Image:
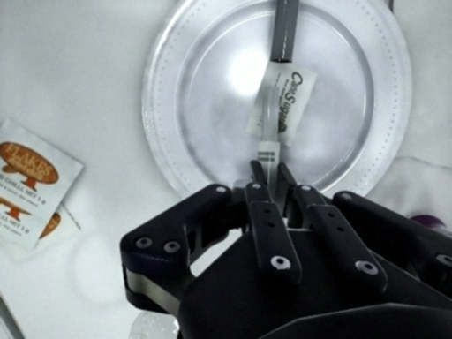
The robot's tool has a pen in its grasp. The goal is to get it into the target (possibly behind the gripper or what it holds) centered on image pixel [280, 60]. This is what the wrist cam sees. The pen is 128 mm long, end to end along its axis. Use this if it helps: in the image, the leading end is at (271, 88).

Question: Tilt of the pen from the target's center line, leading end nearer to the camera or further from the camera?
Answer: further
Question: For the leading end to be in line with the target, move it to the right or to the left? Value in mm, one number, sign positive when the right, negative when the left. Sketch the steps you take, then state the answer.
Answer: Leading end at (271, 88), target at (280, 60)
Gap along the axis ≈ 17.7 mm
Pushed straight in, it lands at (274, 59)
Its miss has a component of 6.1 px to the left
Scale that way ≈ 1.55 px/mm
Offset = 6.1 / 1.55 = 3.9 mm
Answer: 3.9
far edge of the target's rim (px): (280, 62)
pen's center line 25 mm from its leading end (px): (269, 125)
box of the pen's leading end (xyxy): [263, 85, 279, 90]
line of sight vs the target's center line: 82°
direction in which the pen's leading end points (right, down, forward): [0.05, -1.00, -0.02]
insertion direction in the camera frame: [0.07, -0.96, -0.28]
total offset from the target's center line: 5.4 mm
